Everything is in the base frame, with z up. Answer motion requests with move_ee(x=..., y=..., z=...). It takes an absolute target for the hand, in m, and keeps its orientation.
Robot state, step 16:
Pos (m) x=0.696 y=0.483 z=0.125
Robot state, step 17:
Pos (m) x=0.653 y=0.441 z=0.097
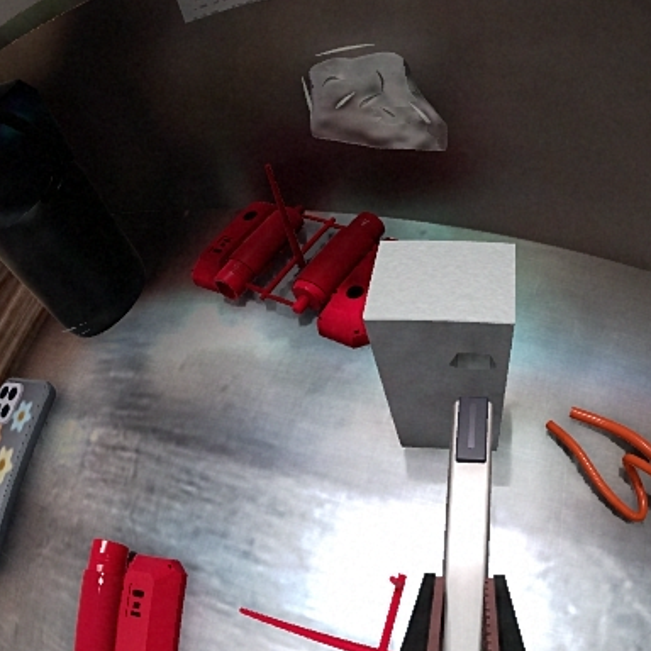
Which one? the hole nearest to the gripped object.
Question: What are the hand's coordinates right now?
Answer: x=0.653 y=0.441 z=0.097
